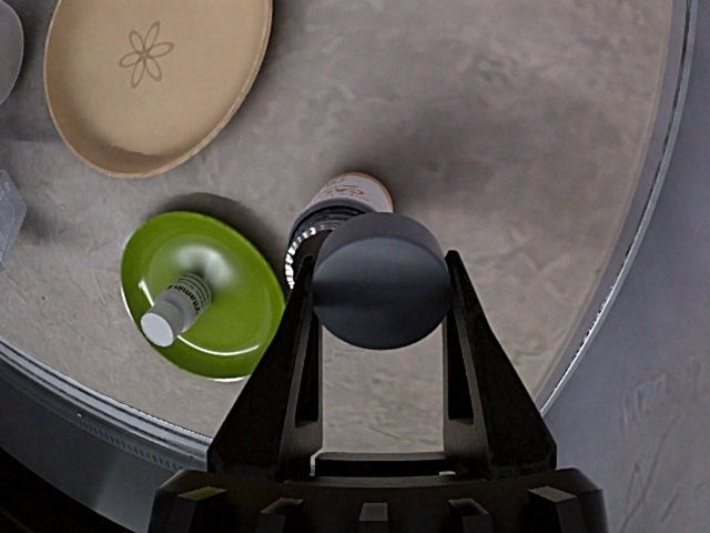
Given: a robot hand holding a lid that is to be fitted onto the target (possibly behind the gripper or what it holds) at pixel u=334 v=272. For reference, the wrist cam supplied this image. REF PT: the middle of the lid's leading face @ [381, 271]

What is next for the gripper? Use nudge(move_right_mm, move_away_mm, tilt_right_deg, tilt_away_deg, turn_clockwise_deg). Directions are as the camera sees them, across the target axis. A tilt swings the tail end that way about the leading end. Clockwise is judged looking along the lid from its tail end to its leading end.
nudge(-17.8, 6.2, -2, -8, 0)
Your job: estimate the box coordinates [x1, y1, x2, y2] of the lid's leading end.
[317, 212, 444, 321]
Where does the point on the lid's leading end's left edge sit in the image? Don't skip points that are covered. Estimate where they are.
[317, 262]
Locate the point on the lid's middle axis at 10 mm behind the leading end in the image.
[381, 286]
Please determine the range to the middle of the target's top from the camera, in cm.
14.3 cm
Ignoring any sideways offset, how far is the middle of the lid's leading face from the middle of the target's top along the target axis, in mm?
5.4 mm
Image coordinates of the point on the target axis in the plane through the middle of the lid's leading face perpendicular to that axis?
[332, 278]
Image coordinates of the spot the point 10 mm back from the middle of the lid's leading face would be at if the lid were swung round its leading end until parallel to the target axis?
[380, 283]
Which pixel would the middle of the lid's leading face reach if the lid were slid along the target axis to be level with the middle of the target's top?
[381, 266]
